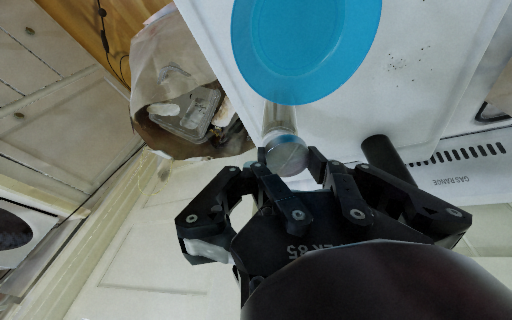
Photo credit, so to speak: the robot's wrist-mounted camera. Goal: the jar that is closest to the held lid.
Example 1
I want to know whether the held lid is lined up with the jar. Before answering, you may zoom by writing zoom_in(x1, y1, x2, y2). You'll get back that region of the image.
zoom_in(230, 100, 330, 200)
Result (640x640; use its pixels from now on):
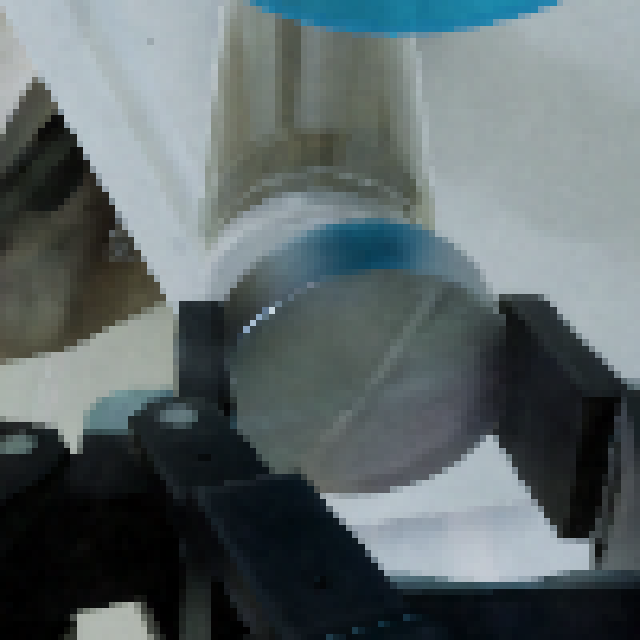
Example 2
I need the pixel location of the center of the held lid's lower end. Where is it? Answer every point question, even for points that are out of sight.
(352, 338)
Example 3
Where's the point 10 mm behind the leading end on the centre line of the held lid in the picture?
(362, 377)
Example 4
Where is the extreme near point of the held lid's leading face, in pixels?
(348, 218)
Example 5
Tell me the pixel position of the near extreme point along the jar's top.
(312, 211)
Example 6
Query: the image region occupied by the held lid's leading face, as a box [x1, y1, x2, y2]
[213, 217, 493, 441]
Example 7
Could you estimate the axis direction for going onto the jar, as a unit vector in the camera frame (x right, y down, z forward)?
[0.09, -0.76, 0.65]
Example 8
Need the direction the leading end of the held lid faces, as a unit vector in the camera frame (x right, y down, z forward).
[-0.02, -0.64, 0.77]
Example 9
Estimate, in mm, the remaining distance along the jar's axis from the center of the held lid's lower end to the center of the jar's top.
11.9 mm
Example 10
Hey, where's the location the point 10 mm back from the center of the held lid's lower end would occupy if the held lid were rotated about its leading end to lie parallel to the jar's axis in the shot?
(354, 385)
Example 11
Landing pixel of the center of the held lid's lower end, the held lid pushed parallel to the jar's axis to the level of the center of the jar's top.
(350, 286)
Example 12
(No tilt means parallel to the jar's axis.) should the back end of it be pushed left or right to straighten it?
left
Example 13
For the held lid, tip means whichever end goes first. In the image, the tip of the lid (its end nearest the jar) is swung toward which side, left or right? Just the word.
left
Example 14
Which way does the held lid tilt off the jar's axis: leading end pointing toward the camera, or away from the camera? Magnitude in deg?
Away, 9 deg
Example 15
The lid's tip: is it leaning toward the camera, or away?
away
